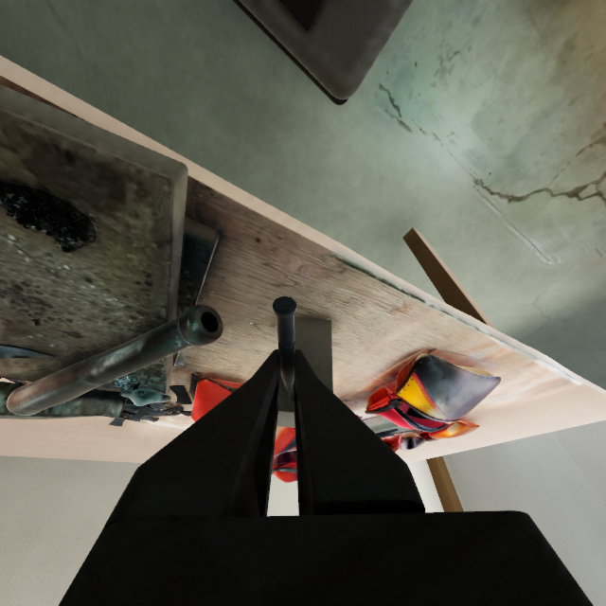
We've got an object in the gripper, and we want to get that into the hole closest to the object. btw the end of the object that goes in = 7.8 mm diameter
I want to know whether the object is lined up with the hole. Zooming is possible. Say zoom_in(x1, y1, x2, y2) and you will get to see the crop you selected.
zoom_in(240, 340, 340, 440)
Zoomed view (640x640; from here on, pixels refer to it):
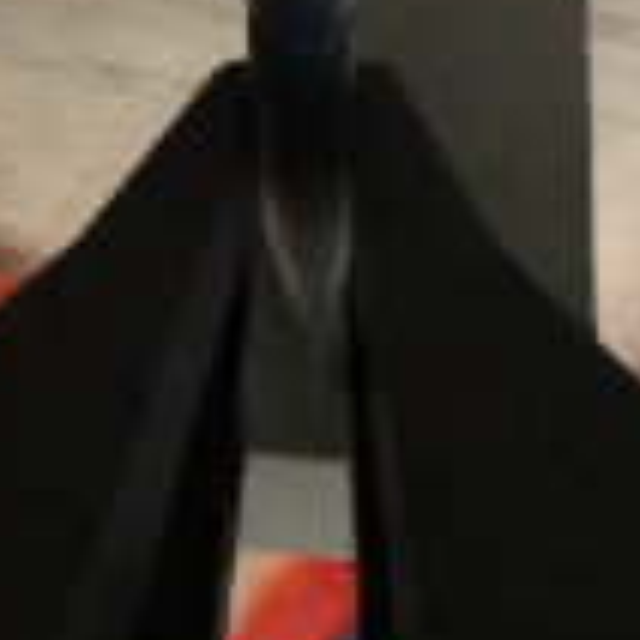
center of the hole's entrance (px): (356, 350)
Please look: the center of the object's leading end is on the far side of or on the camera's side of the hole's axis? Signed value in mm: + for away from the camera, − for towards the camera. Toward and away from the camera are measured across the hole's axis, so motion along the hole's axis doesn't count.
0
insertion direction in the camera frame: [-0.05, 0.70, 0.72]
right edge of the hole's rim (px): (400, 352)
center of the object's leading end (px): (315, 313)
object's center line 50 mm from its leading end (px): (301, 32)
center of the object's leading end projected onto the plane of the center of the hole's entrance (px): (314, 352)
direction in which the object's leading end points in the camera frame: [-0.02, 0.69, 0.72]
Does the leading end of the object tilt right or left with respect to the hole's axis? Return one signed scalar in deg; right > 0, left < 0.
2
